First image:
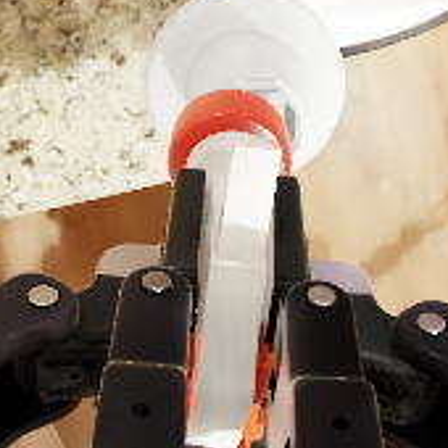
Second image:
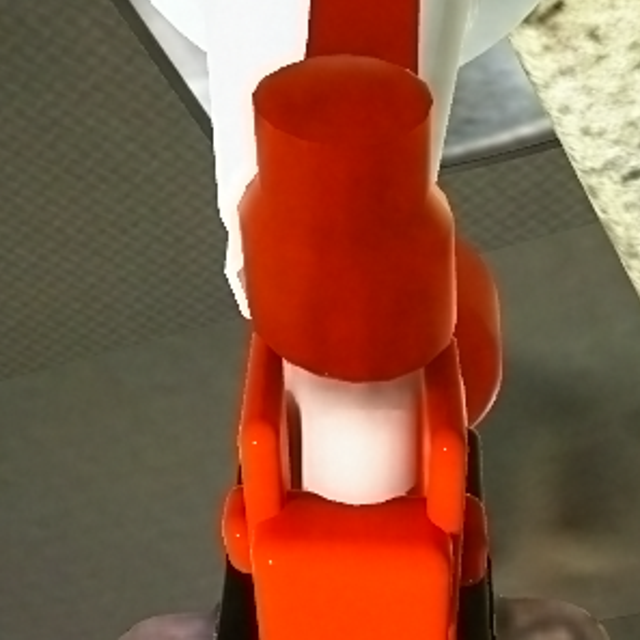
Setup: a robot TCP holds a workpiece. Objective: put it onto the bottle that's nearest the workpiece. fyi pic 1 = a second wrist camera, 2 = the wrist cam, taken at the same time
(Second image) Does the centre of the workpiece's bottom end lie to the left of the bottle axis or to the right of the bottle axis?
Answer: Right
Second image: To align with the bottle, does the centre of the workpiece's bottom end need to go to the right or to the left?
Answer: Left
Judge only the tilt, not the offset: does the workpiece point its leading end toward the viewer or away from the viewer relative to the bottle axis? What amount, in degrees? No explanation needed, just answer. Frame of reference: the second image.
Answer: Away, 13 degrees
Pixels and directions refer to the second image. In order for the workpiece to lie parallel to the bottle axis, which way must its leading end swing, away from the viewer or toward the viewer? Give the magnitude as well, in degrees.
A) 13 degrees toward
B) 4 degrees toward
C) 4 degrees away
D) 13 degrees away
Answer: A
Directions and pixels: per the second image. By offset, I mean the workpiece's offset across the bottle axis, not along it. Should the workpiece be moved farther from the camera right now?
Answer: Yes
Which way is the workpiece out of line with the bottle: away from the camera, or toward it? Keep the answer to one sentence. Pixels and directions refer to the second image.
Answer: It is out of line toward the camera.
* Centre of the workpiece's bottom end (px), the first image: [229, 142]
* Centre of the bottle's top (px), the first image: [261, 132]
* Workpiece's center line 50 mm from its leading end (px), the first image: [229, 246]
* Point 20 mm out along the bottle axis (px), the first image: [266, 148]
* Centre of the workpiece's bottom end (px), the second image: [380, 309]
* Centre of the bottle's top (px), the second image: [320, 285]
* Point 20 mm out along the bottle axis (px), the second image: [313, 398]
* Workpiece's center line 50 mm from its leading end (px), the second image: [369, 583]
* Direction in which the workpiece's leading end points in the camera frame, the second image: [0.04, -0.59, 0.80]
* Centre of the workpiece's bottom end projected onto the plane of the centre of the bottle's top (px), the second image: [381, 272]
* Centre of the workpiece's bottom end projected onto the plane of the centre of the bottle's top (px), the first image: [229, 137]
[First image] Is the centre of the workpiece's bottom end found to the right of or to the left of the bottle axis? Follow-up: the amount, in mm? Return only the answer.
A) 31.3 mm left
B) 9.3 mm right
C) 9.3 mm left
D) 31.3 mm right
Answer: C
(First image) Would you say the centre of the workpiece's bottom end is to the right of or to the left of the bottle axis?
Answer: Left
